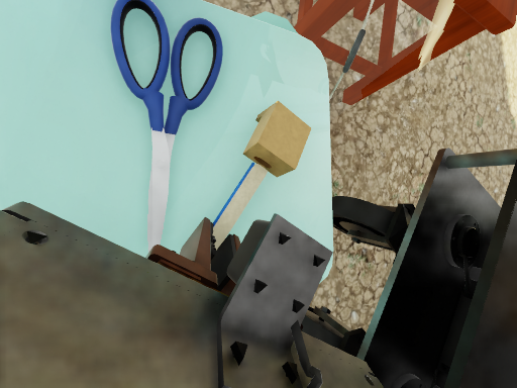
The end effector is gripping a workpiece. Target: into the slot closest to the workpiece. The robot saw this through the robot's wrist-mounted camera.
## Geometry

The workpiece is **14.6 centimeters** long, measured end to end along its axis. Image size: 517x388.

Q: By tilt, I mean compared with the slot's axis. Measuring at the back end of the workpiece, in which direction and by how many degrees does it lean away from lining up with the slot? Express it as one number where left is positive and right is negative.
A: +8.0°

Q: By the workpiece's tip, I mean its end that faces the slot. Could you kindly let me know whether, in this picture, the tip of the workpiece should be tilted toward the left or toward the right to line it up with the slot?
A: The tip should be tilted toward the left.

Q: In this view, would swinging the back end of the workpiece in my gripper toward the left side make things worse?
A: Yes

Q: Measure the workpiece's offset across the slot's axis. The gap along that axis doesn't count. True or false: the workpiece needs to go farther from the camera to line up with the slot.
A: False

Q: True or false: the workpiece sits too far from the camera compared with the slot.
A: True

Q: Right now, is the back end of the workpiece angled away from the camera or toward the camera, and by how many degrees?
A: Away from the camera, 15.9 degrees
